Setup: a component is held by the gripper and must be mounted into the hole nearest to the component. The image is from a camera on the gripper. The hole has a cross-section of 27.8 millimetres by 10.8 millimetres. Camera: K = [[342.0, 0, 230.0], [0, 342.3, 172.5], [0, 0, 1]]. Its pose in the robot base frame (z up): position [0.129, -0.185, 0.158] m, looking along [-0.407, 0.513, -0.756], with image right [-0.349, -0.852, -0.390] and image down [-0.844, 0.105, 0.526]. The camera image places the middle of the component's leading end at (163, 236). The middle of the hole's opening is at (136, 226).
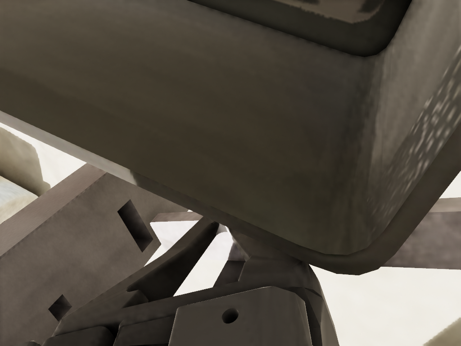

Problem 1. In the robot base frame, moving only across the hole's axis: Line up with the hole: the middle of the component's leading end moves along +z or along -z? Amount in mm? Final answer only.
1.6 mm -z

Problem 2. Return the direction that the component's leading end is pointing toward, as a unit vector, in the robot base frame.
[0.00, 1.00, -0.01]

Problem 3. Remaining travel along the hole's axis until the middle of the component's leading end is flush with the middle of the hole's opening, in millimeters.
17.2 mm

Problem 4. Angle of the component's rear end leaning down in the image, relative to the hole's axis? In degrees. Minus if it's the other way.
0.3

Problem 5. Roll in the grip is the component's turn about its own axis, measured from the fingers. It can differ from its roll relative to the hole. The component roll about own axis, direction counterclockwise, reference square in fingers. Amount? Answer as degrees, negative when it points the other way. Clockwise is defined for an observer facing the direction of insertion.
0.5

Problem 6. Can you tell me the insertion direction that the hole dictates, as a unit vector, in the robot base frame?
[0.00, 1.00, 0.00]

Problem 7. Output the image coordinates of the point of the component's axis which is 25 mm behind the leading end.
(202, 235)

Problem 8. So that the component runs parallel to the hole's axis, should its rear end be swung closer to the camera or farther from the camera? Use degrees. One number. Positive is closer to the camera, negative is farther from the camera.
-0.7

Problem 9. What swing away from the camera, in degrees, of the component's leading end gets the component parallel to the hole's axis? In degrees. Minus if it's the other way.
-0.7

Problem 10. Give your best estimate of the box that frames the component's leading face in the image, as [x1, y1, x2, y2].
[148, 213, 176, 258]

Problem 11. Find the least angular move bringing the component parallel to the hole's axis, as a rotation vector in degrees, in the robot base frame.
[1, 0, 0]

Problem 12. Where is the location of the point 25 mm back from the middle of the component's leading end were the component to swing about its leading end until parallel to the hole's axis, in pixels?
(202, 235)

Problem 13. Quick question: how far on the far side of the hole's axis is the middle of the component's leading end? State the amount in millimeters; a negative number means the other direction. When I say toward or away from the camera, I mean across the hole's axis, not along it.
2.4

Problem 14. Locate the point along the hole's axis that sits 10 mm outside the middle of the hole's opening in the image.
(149, 225)

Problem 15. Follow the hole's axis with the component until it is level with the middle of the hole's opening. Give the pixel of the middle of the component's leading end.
(139, 236)
